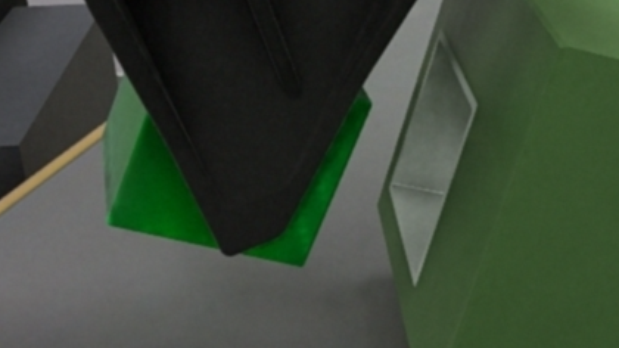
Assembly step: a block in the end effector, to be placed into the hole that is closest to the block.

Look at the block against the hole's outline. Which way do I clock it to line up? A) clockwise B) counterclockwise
A

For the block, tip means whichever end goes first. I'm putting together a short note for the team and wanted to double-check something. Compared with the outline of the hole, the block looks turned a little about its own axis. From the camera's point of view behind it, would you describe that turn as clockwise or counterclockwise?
Counterclockwise

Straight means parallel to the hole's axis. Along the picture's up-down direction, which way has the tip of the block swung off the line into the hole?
Downward

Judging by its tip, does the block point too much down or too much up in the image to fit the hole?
down

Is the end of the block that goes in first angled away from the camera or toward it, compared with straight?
away

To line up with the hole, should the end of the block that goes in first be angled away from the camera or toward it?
toward

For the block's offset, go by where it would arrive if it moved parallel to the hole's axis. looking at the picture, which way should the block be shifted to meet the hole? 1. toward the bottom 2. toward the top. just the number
2

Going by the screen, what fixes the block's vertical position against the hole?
Bring it higher
